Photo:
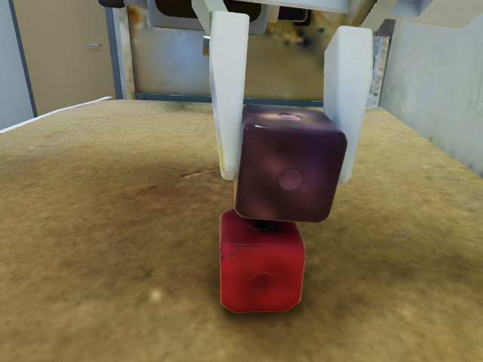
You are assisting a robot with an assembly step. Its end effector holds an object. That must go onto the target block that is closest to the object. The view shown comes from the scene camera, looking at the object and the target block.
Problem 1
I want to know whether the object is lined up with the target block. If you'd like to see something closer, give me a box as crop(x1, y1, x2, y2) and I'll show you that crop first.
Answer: crop(170, 110, 350, 290)
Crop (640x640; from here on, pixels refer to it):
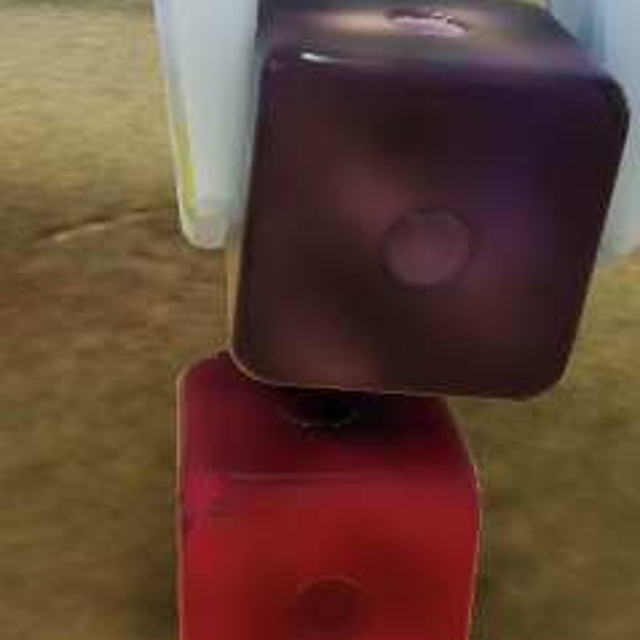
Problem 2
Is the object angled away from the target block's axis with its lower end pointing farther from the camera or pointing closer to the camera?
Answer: farther
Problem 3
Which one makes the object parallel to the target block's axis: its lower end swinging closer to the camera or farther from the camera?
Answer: closer
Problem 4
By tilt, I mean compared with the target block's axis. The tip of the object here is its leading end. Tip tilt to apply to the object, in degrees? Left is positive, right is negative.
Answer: -5°
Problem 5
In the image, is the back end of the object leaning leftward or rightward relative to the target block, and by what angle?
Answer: Rightward, 5°
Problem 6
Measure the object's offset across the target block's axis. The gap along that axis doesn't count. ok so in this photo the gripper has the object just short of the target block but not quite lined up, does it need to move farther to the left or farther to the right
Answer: farther to the left
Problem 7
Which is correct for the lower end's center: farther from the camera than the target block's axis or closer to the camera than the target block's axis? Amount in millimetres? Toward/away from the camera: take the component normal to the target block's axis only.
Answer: farther, 4 mm
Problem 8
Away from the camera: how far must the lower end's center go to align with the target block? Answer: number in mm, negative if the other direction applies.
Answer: -4
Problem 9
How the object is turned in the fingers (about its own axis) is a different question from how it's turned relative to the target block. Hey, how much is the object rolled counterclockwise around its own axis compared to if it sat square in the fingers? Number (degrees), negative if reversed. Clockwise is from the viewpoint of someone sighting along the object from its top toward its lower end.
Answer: 1
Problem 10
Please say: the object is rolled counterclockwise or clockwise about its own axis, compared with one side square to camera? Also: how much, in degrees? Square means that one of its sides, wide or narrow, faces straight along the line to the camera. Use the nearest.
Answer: counterclockwise, 12°
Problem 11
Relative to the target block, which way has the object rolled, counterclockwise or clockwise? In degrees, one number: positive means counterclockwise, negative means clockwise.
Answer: -1
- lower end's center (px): [377, 321]
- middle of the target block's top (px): [318, 404]
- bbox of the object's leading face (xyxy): [227, 246, 560, 414]
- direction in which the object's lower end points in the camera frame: [-0.11, 0.90, 0.43]
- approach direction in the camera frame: [-0.02, 0.92, 0.39]
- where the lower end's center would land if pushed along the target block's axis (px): [372, 391]
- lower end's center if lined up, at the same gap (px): [321, 334]
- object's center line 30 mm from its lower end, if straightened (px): [392, 69]
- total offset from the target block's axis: 7 mm
